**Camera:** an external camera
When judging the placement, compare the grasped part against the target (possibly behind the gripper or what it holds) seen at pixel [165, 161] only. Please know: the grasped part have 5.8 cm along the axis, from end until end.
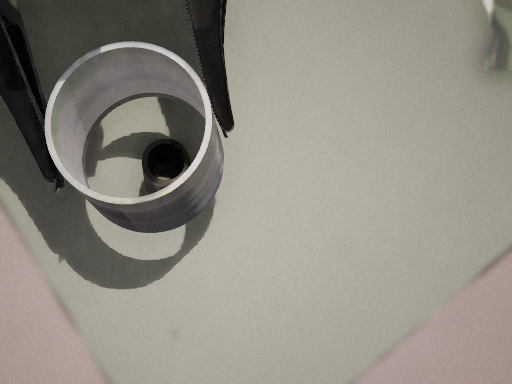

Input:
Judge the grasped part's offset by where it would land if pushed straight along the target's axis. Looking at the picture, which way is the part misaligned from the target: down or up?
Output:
Down
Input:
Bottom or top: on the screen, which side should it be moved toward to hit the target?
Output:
top
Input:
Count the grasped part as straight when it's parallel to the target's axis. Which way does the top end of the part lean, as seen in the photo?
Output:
Left
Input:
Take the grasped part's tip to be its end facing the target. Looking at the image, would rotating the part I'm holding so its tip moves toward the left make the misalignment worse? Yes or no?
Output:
No
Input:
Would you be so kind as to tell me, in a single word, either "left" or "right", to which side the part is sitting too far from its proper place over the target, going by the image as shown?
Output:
left
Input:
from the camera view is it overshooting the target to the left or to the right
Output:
to the left
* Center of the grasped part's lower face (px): (151, 161)
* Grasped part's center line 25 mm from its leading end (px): (142, 145)
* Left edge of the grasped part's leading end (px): (79, 162)
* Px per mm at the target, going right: 2.7
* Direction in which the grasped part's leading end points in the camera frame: [0.04, 0.19, 0.98]
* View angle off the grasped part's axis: 15°
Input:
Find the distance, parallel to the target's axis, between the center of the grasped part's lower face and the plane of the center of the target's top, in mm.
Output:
Can't tell exactly when looking along the axis: roughly 0 to 11 mm. A side view would help.
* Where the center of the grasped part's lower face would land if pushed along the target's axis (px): (152, 163)
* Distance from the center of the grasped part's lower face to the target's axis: 5.2 mm
